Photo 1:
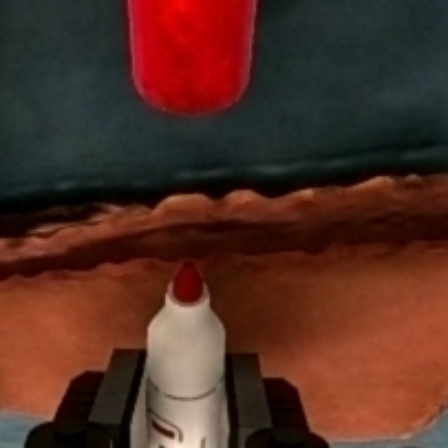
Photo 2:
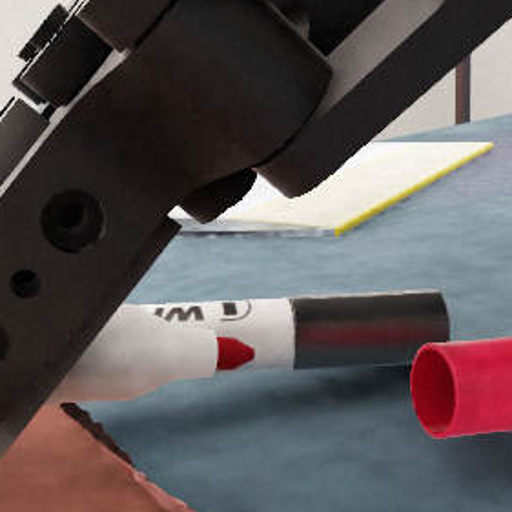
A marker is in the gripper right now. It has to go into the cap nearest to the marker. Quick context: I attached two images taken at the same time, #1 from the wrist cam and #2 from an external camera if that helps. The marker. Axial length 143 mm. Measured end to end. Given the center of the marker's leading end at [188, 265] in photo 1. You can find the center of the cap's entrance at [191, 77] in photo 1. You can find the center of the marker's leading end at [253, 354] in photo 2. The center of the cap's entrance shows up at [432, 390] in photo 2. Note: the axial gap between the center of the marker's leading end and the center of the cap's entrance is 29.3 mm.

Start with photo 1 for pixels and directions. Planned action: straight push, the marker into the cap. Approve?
Not yet. Tilt the marker's tail end 5° to the far side, pivoting on its leading end. Move the marker 8.1 mm to the far side. Then slide it straight in.
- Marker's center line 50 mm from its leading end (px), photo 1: [182, 436]
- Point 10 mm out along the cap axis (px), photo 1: [190, 133]
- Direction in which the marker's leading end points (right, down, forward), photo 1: [0.02, -0.67, -0.74]
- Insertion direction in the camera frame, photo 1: [0.01, -0.61, -0.79]
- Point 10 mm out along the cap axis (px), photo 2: [373, 396]
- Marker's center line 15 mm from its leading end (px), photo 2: [146, 352]
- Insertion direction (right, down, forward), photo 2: [0.95, -0.05, 0.32]
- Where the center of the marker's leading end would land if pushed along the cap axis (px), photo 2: [437, 340]
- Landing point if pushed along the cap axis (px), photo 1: [191, 119]
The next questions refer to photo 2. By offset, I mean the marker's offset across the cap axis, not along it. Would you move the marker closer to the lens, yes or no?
No
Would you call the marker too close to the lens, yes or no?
Yes
